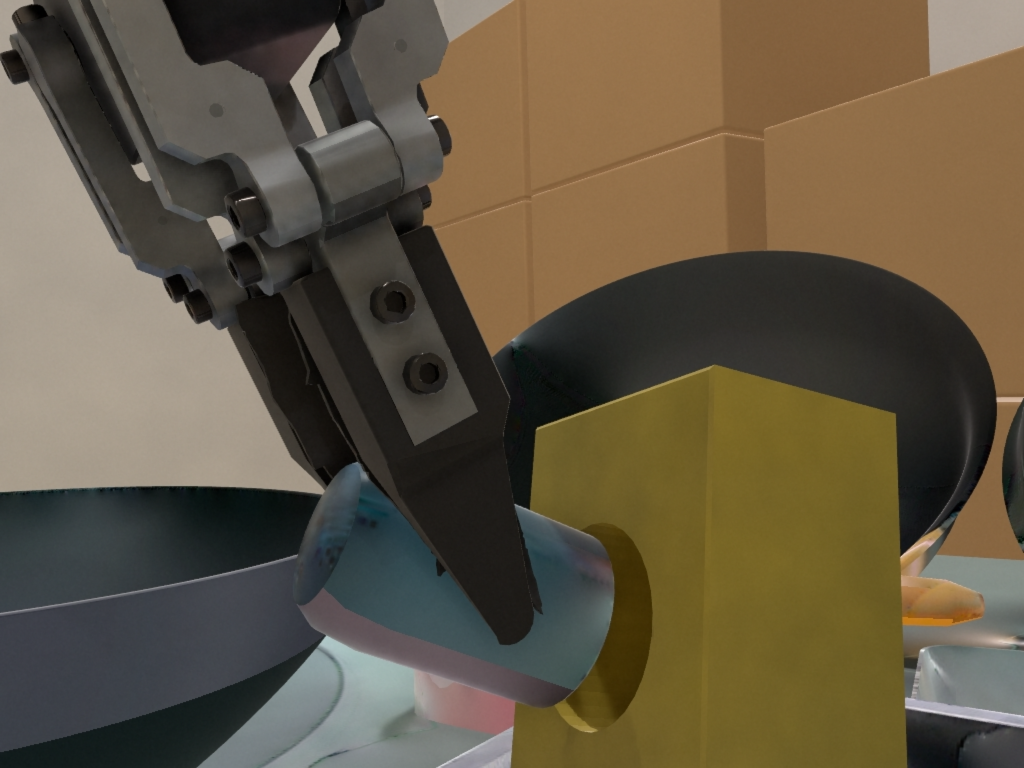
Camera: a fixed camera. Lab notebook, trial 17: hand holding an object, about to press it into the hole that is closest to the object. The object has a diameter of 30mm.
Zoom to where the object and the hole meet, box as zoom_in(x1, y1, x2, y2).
zoom_in(260, 158, 870, 768)
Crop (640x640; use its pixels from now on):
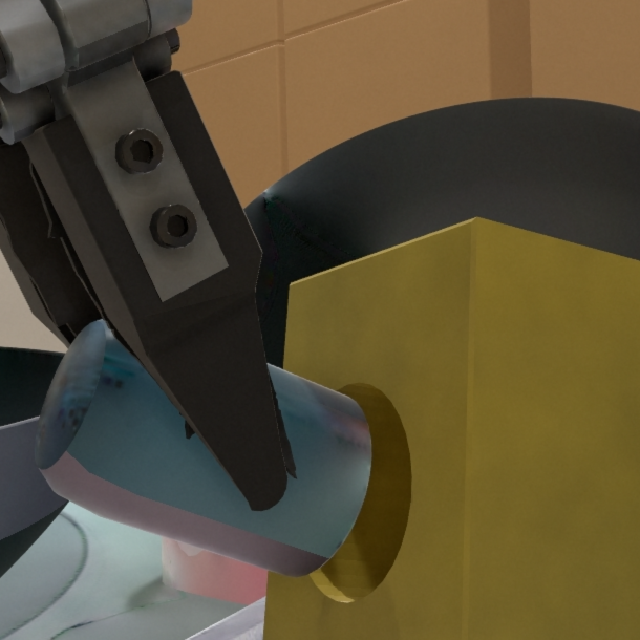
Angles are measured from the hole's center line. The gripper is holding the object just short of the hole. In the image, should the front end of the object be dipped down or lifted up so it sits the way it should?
up
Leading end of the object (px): [317, 484]
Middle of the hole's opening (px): [347, 489]
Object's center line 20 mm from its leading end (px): [212, 446]
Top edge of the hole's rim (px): [357, 382]
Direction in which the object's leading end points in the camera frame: [0.83, 0.39, 0.39]
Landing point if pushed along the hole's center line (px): [347, 487]
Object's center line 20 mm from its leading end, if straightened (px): [206, 471]
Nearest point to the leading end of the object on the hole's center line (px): [317, 485]
